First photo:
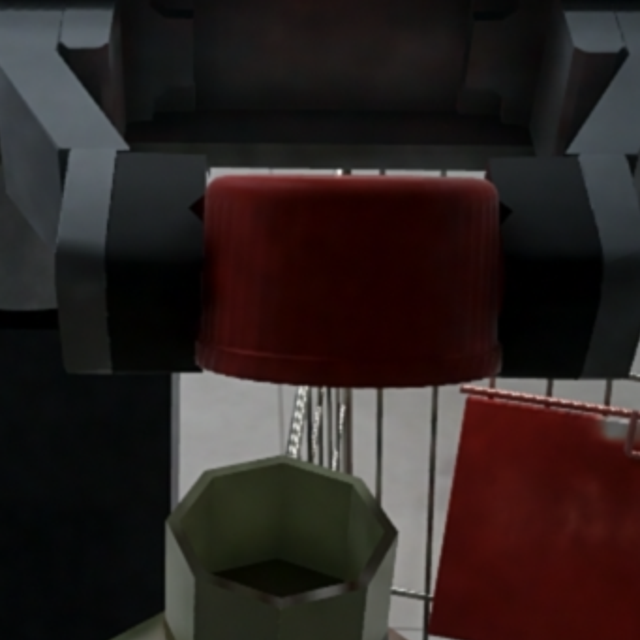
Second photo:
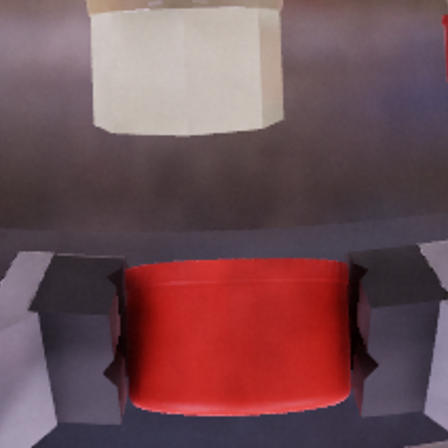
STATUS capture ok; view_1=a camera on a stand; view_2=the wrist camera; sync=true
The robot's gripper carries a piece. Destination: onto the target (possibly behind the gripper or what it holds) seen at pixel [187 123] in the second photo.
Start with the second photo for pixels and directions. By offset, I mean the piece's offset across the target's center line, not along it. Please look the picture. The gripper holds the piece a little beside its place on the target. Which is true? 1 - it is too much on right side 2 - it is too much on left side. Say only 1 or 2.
1

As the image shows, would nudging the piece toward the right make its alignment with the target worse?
Yes

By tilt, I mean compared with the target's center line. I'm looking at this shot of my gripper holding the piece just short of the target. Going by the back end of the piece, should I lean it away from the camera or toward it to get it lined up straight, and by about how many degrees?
Away from the camera, 26°

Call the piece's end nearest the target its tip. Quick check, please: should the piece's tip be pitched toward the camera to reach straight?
Yes
